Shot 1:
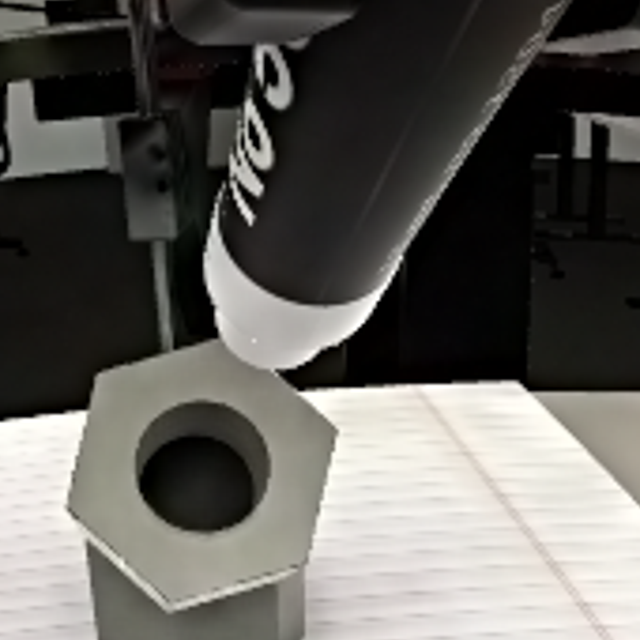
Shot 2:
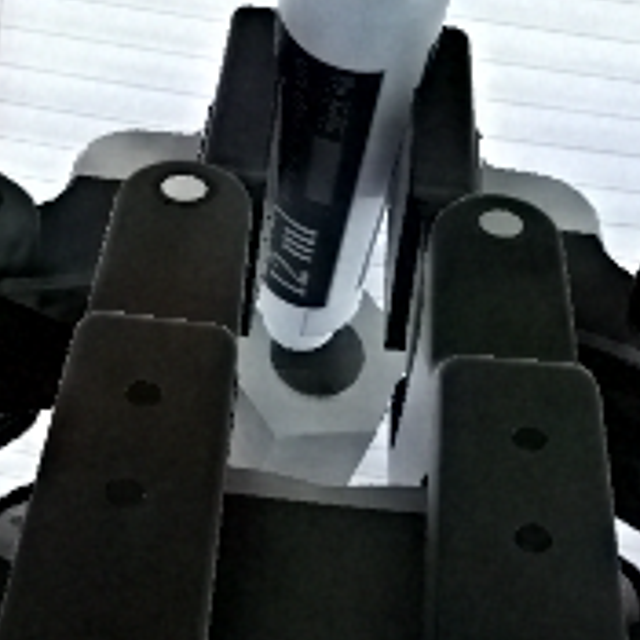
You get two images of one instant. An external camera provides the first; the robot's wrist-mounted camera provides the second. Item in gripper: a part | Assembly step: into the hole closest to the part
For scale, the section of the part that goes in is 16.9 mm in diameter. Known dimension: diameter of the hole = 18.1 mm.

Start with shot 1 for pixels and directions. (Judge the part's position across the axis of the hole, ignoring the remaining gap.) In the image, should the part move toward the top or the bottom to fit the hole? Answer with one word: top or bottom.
bottom
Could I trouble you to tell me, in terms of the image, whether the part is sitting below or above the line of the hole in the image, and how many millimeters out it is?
Above, 11.3 mm
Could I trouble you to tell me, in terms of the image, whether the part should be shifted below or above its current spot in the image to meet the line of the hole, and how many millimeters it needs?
Below, 11.3 mm
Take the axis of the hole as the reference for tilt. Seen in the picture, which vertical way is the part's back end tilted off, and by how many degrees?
Up, 6°
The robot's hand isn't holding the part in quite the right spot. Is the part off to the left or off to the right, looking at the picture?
It's off to the right.
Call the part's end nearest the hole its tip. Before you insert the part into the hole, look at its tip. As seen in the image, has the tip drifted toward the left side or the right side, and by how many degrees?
The left side, 3 degrees
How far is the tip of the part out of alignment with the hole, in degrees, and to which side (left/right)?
3 degrees, left
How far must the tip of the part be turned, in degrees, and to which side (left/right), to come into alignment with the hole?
3 degrees, right
